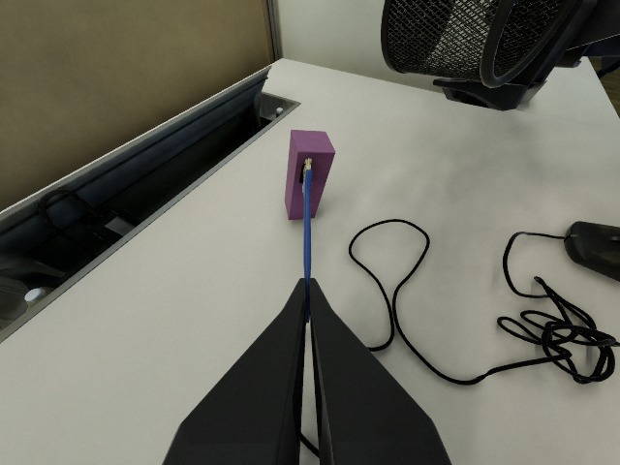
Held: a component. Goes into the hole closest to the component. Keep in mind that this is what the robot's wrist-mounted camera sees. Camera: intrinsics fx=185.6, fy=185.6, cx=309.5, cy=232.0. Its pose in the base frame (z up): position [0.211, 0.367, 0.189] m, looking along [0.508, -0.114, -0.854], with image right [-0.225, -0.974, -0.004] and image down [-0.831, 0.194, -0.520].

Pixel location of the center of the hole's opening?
(304, 173)

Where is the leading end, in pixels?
(307, 166)

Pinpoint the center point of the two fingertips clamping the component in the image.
(307, 286)

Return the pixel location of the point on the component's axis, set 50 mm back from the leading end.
(307, 211)

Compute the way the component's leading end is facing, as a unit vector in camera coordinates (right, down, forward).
[-0.01, -0.85, 0.53]

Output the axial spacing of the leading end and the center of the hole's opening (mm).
1 mm

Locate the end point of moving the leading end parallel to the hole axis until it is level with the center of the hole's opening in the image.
(306, 165)

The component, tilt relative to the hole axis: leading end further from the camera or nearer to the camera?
further

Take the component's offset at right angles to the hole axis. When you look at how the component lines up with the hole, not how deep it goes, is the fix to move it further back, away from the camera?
Yes

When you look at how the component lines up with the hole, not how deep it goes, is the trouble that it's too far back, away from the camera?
No

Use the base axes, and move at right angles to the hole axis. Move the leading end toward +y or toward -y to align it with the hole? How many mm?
+y, 2 mm

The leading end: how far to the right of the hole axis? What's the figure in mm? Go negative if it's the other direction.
4

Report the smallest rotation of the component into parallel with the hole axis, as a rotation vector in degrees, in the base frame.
[0, -1, 13]

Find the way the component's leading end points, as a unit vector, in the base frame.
[0.98, -0.22, -0.01]

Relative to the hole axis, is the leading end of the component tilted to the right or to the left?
right

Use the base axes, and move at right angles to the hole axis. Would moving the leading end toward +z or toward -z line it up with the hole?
-z

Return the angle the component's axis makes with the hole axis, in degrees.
13°
